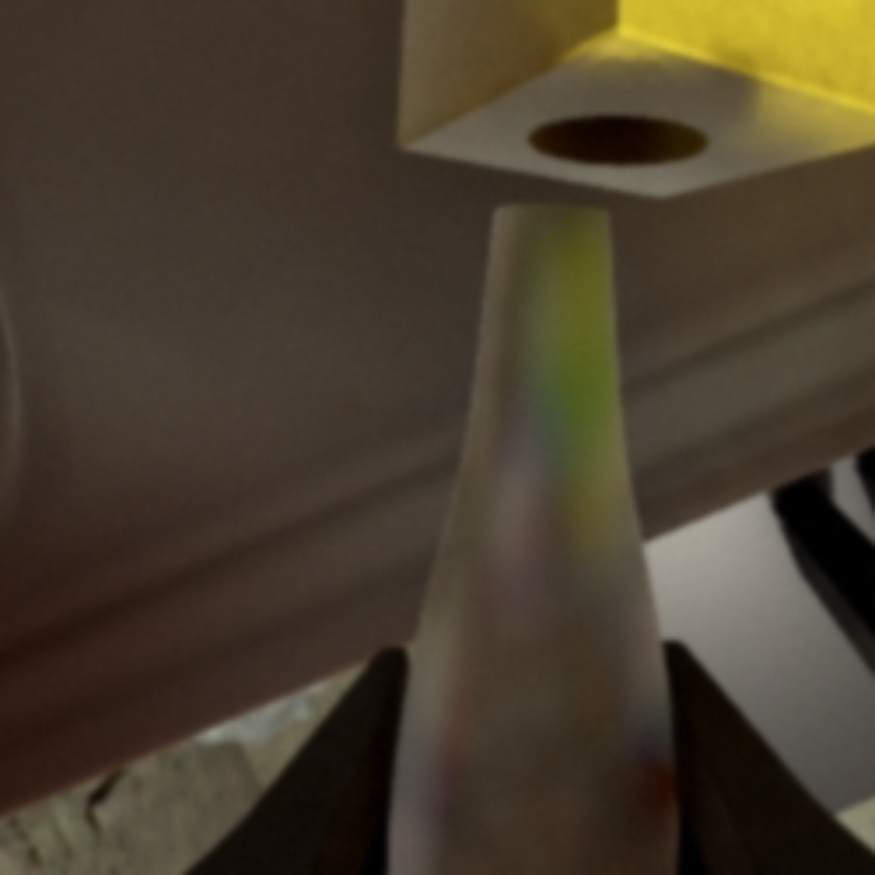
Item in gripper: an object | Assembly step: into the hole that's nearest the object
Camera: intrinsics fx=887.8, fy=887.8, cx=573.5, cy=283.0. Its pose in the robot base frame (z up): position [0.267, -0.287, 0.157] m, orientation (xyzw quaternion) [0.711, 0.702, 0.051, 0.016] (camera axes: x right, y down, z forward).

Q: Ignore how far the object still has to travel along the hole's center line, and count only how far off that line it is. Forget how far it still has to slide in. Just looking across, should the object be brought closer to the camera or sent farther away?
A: farther away
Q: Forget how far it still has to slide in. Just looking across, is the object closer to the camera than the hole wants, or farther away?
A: closer
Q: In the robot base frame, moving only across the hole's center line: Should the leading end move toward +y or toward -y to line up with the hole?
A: +y
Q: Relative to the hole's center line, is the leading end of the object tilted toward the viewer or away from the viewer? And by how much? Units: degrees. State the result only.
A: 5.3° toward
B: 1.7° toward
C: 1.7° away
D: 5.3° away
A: A
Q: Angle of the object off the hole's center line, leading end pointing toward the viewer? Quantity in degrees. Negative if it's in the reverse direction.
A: 5.3
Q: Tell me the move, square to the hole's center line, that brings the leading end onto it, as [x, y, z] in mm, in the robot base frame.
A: [1.9, 7.4, -7.1]
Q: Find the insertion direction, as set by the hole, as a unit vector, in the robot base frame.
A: [-0.98, 0.05, -0.21]
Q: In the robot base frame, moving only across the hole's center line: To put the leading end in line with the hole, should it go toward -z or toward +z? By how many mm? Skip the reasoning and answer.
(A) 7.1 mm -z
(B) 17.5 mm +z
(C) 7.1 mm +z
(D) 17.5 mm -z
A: A
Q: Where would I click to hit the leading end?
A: (552, 210)
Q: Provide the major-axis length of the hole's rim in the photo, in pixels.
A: 182 px
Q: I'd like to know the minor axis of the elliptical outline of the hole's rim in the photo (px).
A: 51 px
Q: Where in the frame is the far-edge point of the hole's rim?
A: (614, 166)
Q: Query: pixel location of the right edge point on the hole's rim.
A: (708, 146)
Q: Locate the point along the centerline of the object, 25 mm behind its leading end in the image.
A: (545, 450)
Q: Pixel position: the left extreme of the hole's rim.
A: (527, 140)
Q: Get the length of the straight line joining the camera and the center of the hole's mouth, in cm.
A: 10.3 cm
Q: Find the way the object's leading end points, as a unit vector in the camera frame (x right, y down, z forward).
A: [0.03, -1.00, 0.03]
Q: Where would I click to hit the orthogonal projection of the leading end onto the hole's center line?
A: (615, 226)
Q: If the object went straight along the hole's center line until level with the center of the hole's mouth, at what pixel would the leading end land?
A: (555, 121)
